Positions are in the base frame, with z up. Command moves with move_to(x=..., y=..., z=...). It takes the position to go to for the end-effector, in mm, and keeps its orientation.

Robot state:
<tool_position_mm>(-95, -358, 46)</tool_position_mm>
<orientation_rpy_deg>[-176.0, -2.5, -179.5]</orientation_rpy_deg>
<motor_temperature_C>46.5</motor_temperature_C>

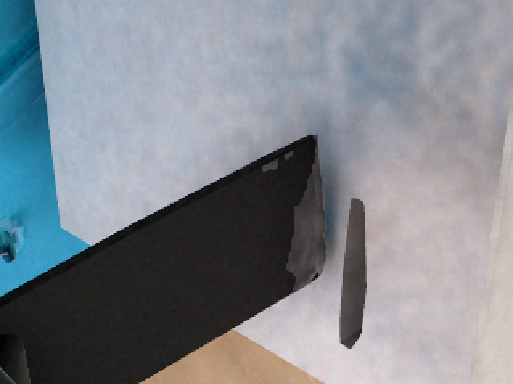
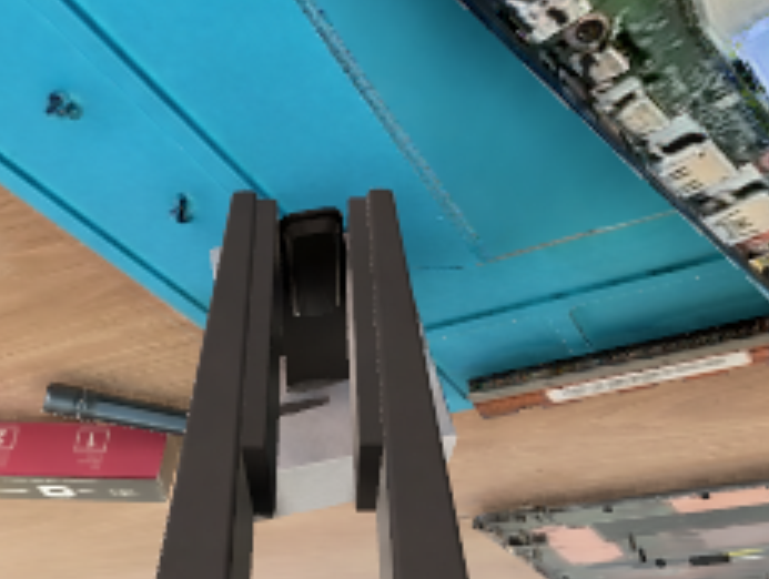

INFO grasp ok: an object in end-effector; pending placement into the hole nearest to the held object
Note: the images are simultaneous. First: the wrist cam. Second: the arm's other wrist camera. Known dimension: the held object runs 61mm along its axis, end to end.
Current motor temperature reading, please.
46.5 C
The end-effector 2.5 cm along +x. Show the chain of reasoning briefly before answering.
Now at (-95, -358, 46)
Move by (25, 0, 0)
x: -95 + 25 = -70
y: -358 + 0 = -358
z: 46 + 0 = 46
Final answer: move_to(x=-70, y=-358, z=46)
